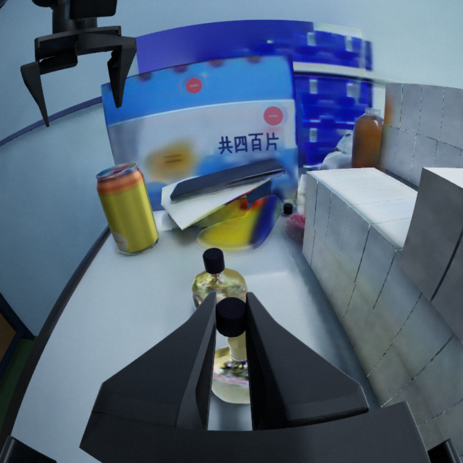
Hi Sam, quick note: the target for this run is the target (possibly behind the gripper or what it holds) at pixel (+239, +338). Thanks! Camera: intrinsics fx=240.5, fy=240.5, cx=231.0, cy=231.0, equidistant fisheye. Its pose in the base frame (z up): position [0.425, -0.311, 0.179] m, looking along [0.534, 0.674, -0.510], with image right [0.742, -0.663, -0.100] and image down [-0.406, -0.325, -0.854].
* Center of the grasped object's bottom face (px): [231, 325]
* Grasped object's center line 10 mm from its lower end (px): [231, 312]
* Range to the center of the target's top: 12.1 cm
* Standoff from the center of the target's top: 0.38 cm
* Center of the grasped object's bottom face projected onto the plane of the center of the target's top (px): [232, 330]
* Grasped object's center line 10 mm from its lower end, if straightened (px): [229, 313]

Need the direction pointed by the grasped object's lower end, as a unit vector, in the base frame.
[-0.09, 0.07, -0.99]

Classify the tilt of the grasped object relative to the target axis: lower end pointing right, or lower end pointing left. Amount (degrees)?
6° left

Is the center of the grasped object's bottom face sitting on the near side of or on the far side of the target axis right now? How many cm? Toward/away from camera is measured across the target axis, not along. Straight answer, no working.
0.62 cm to the far side

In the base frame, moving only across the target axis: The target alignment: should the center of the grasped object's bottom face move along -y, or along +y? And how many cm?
0.68 cm -y

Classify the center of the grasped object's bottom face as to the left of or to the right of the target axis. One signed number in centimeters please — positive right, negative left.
-0.29

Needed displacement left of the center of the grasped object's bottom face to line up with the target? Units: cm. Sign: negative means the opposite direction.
-0.29

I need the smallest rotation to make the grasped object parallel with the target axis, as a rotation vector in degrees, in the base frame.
[-4, -5, 0]
